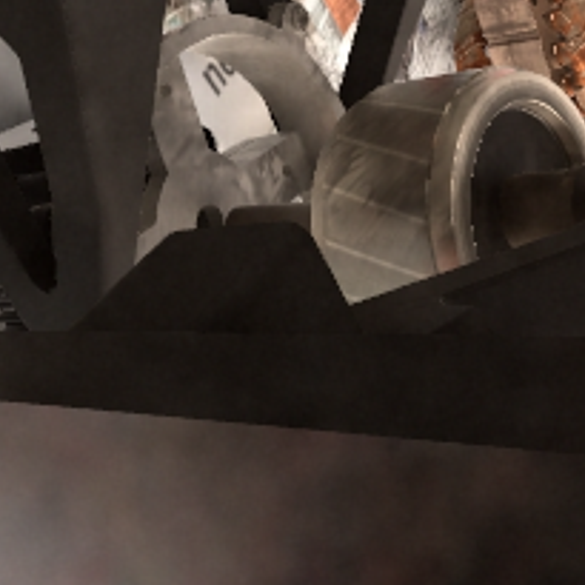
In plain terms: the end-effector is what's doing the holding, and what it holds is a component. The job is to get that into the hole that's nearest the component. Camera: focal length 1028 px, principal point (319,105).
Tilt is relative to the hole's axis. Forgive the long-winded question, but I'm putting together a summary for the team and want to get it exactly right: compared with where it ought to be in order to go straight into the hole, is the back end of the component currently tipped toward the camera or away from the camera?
Toward
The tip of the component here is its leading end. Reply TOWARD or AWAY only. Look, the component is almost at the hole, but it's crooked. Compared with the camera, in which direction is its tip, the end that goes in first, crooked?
AWAY
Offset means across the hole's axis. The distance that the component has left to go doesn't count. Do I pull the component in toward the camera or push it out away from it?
Pull it in toward the camera, 3.7 mm.
